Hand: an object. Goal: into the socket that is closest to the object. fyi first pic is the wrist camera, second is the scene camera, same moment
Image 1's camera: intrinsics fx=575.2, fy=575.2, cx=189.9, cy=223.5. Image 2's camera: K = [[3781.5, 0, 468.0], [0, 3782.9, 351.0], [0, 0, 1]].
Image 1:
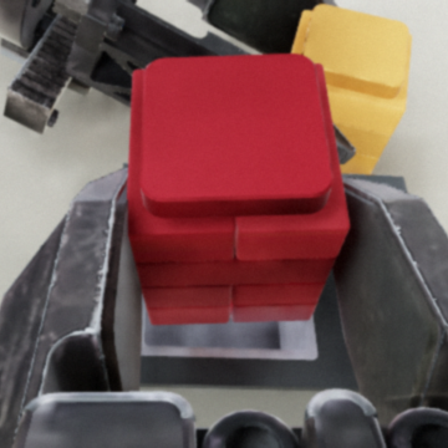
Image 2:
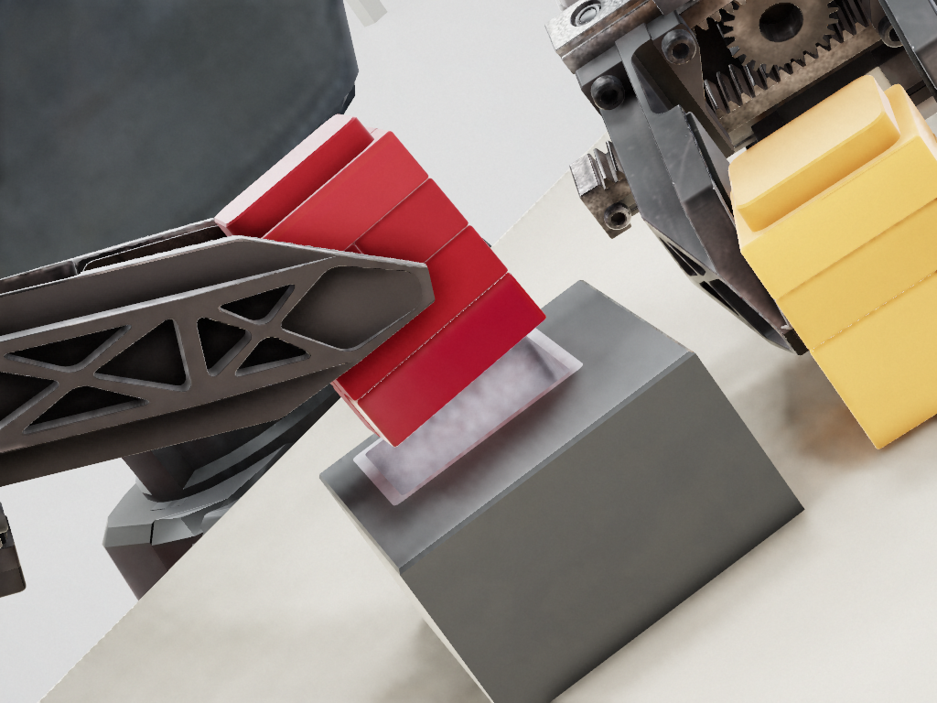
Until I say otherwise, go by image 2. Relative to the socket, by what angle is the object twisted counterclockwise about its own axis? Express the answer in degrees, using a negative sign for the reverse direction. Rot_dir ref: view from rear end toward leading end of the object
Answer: 1

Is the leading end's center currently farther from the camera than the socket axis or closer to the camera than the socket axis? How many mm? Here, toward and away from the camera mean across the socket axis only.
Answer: Farther, 0.2 mm

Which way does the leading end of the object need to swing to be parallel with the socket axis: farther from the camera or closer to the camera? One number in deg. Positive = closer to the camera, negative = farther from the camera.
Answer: -6

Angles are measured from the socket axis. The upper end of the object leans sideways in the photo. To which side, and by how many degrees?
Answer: Left, 4°

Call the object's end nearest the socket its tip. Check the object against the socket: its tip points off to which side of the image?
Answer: Right

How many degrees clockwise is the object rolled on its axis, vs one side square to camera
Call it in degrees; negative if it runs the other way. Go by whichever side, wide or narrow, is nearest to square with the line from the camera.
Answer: -4

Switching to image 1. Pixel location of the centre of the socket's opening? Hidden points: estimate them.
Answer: [224, 275]

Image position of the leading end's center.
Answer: [226, 252]

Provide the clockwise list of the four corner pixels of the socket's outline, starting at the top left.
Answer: [150, 209], [291, 215], [307, 350], [144, 345]

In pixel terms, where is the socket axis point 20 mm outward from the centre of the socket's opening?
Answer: [237, 226]

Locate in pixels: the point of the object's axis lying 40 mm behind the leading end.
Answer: [232, 134]

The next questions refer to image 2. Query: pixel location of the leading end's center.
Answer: [456, 374]

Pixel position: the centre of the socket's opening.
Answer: [465, 413]

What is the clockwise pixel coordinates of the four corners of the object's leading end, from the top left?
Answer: [368, 429], [513, 304], [548, 317], [394, 449]

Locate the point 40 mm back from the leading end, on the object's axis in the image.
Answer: [296, 183]

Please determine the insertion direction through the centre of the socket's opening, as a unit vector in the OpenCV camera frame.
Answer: [0.56, 0.78, 0.26]

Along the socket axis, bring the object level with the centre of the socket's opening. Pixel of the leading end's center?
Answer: [477, 404]

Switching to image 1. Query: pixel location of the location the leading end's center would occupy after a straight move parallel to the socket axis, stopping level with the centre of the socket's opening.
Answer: [223, 265]

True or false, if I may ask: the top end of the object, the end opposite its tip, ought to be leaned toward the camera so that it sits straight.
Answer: False
